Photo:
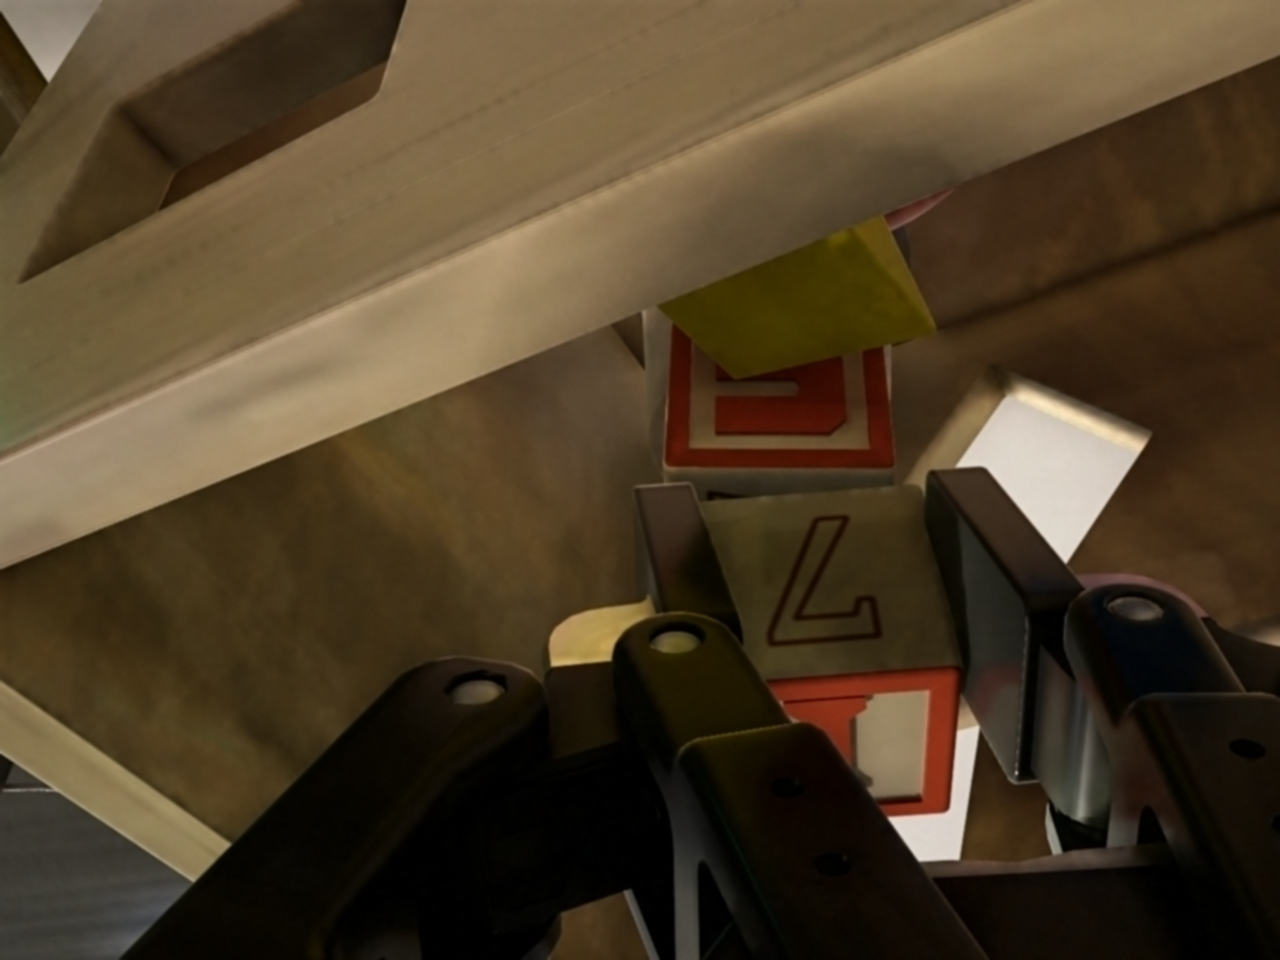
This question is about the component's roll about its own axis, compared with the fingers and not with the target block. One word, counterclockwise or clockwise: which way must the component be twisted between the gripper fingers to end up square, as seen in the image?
clockwise
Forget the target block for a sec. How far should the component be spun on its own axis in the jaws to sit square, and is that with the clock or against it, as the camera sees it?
6 degrees with the clock
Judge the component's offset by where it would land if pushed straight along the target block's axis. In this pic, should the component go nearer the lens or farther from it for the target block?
Nearer
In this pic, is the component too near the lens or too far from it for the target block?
Too far
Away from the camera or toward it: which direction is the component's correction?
Toward the camera.
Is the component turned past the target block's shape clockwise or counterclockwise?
counterclockwise
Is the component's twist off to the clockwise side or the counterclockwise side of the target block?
counterclockwise
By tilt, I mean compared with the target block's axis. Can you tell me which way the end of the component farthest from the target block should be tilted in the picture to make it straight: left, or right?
Left
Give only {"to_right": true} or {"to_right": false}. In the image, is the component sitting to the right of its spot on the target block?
{"to_right": true}
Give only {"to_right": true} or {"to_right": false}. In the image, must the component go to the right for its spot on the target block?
{"to_right": false}
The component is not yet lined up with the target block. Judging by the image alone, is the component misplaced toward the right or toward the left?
Toward the right
